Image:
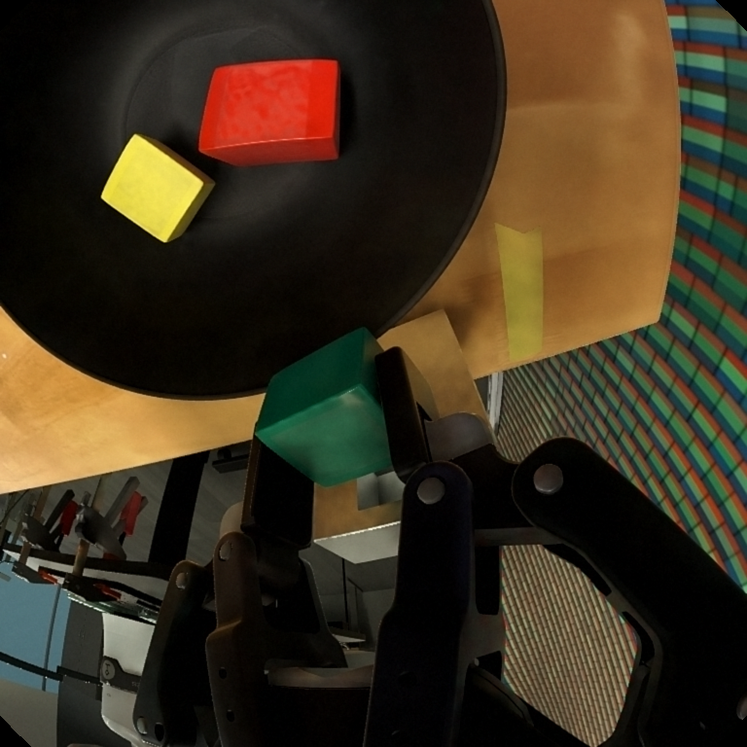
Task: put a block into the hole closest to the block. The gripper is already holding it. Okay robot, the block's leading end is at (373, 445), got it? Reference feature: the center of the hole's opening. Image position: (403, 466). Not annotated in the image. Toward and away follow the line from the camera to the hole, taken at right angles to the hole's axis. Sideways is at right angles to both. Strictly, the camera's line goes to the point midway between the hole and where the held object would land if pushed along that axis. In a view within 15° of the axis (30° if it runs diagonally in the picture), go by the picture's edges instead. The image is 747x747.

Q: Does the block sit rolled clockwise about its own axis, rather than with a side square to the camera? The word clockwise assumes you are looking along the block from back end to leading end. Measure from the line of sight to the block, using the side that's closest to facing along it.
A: Yes
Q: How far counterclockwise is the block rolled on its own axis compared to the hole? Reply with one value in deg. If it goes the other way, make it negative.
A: 0
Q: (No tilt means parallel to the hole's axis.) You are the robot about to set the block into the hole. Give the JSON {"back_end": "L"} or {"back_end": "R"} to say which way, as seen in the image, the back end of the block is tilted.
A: {"back_end": "L"}
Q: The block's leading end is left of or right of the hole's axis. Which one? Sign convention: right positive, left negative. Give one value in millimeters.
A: -3
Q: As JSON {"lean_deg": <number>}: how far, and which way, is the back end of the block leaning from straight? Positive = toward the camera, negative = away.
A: {"lean_deg": -6}
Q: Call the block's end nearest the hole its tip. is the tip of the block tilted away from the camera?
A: no
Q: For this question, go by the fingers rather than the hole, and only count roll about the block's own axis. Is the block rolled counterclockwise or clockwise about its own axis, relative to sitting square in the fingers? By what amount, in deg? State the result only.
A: Clockwise, 1°
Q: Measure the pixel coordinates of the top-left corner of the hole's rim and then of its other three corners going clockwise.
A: (354, 453), (444, 423), (460, 481), (357, 510)
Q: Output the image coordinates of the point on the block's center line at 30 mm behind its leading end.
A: (317, 385)
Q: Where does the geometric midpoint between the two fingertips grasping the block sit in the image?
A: (340, 402)
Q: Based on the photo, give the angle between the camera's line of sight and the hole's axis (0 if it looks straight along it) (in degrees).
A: 35°
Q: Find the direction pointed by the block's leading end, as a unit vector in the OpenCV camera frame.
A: [0.50, 0.66, 0.56]
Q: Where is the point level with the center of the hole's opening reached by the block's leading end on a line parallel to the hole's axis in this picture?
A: (392, 469)
